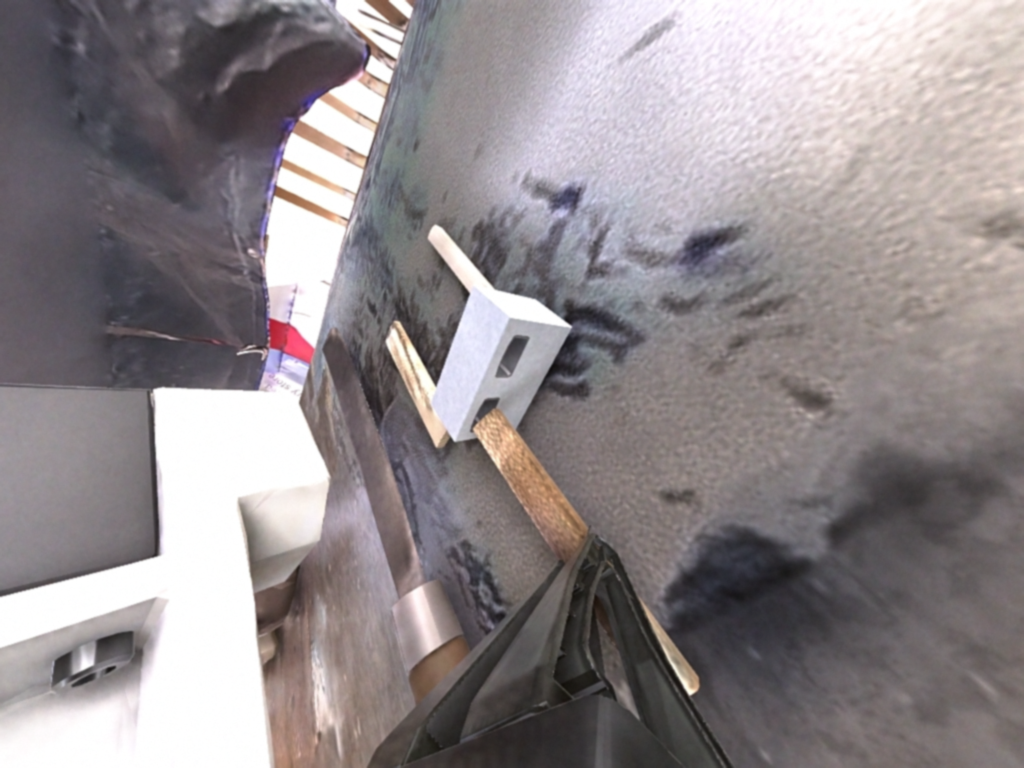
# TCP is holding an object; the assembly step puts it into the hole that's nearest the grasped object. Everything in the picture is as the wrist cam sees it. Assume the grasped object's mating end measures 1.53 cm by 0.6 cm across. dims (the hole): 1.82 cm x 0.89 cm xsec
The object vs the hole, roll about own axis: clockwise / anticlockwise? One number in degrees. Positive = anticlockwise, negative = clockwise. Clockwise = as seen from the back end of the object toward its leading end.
-19.1
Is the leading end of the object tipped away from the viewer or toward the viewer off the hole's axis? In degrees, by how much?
13.8° toward
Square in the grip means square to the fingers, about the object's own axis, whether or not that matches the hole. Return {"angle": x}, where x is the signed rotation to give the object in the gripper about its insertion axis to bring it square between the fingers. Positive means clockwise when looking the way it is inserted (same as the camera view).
{"angle": -7.4}
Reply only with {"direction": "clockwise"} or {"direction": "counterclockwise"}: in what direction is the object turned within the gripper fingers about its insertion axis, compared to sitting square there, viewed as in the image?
{"direction": "clockwise"}
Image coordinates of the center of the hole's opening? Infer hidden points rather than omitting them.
(484, 415)
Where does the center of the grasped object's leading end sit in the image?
(485, 418)
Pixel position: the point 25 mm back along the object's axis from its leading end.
(517, 464)
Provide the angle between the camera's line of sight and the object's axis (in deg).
70.7
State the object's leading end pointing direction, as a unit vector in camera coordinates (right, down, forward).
[-0.57, -0.73, 0.37]
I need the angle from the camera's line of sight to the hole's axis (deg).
56.2
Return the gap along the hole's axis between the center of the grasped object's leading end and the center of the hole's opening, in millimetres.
2.0
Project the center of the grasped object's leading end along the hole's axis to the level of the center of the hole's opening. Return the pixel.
(483, 415)
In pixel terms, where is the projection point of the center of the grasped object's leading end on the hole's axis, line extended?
(486, 418)
